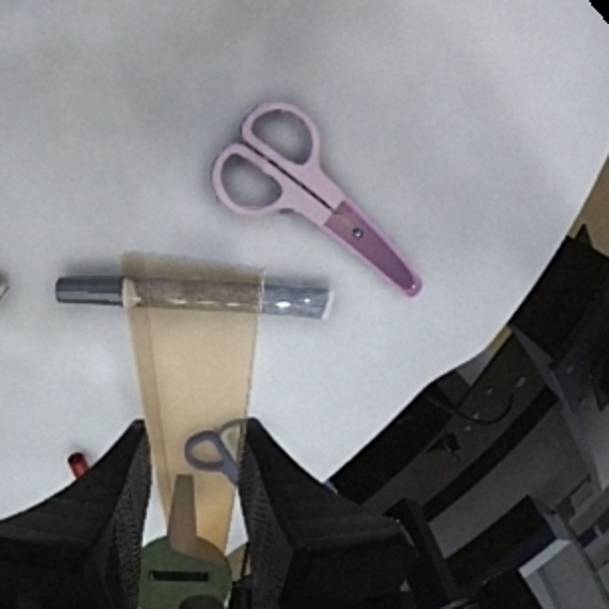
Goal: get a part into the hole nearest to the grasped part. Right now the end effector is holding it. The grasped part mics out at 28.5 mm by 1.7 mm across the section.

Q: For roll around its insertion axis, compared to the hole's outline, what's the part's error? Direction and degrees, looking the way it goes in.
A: Clockwise 18°
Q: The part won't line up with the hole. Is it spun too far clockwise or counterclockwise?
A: It's spun 18° too far clockwise.
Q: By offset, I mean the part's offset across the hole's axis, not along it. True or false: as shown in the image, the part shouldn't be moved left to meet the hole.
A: False
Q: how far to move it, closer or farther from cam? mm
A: closer, 3.4 mm
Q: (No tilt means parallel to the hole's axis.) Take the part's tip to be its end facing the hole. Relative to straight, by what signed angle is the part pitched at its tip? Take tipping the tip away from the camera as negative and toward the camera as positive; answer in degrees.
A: -7°
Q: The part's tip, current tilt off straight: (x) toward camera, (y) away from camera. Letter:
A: y
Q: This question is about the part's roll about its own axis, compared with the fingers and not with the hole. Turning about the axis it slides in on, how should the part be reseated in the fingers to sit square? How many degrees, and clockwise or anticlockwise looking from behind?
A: 19 degrees anticlockwise
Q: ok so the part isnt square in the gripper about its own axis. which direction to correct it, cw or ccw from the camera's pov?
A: ccw
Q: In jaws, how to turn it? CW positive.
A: -19°
